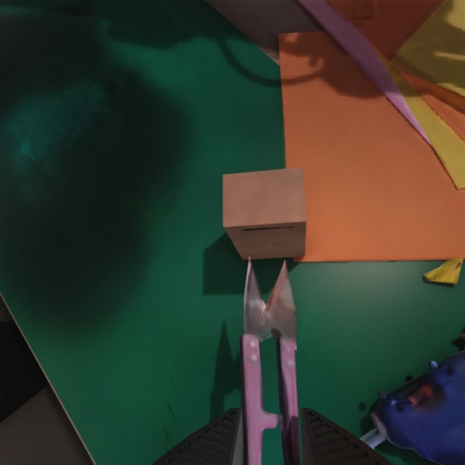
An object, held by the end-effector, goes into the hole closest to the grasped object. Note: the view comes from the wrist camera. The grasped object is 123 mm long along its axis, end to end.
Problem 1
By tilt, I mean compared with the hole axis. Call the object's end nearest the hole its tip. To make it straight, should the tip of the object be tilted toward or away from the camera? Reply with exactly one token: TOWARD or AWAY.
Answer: TOWARD
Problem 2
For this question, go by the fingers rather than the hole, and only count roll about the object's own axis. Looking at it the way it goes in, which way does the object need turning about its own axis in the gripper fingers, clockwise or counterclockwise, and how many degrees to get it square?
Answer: 20° counterclockwise
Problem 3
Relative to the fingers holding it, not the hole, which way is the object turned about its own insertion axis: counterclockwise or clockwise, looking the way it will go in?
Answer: Clockwise
